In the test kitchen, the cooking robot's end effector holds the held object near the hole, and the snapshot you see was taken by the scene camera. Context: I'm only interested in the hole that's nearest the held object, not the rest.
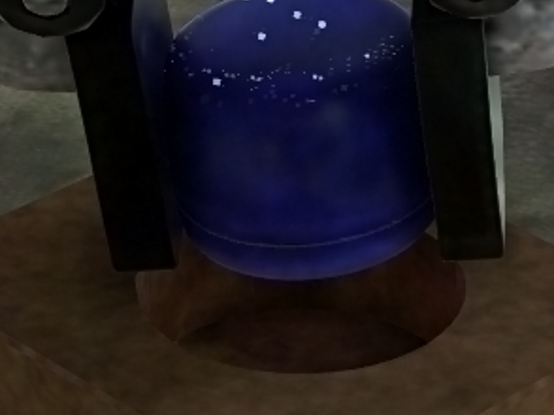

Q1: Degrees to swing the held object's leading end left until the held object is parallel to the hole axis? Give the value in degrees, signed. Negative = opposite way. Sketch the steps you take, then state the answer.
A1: Leading end at (312, 216)
20 mm back along its center line: (296, 58)
If it were straight, that would be at (314, 57)
The difference has a component of 17.6 px left
At about 9.22 px/mm, that's 17.6 / 9.22 = 1.9 mm
Its back end leans asin(1.9 / 20) = 5° that way, so its leading end points right
So: 5
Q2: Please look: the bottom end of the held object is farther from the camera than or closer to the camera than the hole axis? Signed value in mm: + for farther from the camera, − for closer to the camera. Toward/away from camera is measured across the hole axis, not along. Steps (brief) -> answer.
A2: Leading end at (312, 216), hole at (300, 283)
Gap along the axis ≈ 4.8 mm
Pushed straight in, it lands at (312, 253)
Its miss has a component of 30.6 px farther from the camera
Scale that way ≈ 4.62 px/mm
Offset = 30.6 / 4.62 = 6.6 mm
So: 6.6
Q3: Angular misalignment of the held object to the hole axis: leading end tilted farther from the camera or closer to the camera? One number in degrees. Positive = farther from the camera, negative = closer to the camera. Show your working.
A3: Leading end at (312, 216)
20 mm back along its center line: (296, 58)
If it were straight, that would be at (314, 57)
The difference has a component of 0.8 px closer to the camera
At about 4.23 px/mm, that's 0.8 / 4.23 = 0.2 mm
Its back end leans asin(0.2 / 20) = 1° that way, so its leading end points farther from the camera
So: 1
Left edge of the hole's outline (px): (134, 282)
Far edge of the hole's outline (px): (301, 201)
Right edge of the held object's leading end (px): (442, 206)
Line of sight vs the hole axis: 59 deg
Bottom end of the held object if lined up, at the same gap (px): (300, 246)
